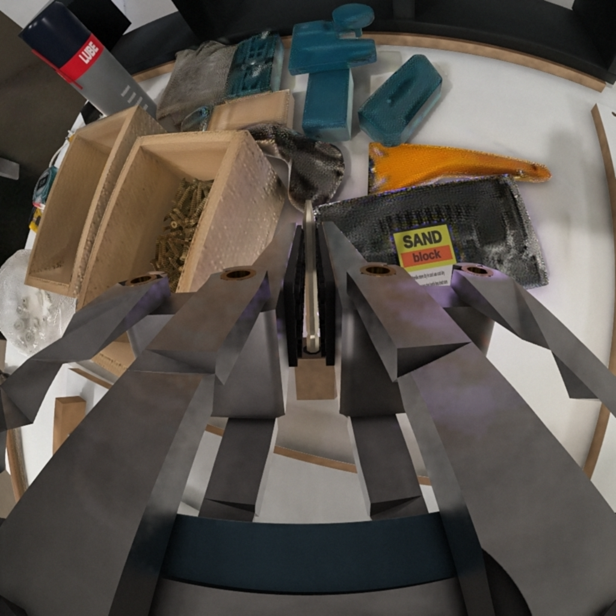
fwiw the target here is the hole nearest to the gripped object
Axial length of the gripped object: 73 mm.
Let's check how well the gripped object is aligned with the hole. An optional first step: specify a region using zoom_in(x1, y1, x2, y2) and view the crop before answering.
zoom_in(250, 300, 350, 400)
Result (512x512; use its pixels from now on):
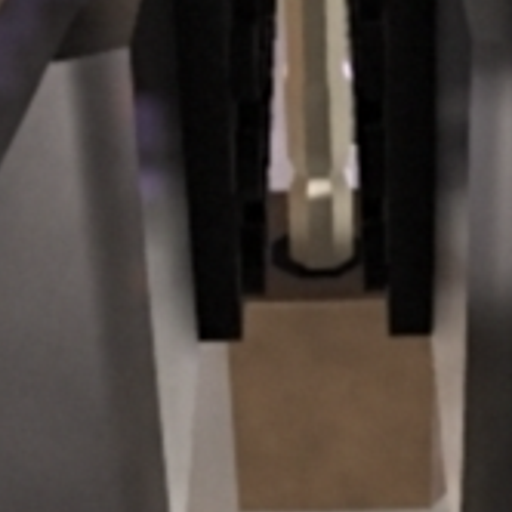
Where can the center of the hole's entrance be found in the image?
(317, 252)
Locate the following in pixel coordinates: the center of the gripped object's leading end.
(321, 248)
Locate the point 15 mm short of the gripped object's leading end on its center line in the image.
(317, 121)
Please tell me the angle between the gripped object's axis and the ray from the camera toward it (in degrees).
52
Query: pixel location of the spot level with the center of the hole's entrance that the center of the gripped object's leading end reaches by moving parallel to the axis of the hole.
(322, 266)
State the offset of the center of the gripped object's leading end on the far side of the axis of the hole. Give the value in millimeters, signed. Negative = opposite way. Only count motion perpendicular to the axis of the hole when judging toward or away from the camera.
-2.6
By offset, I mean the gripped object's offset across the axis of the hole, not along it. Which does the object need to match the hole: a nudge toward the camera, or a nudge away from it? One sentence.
It needs a nudge away from the camera.
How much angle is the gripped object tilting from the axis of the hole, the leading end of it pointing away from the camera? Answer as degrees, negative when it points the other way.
+5
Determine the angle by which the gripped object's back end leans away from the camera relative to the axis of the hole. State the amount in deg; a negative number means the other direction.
-5
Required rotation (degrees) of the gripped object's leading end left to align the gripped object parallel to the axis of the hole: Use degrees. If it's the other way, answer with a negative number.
0
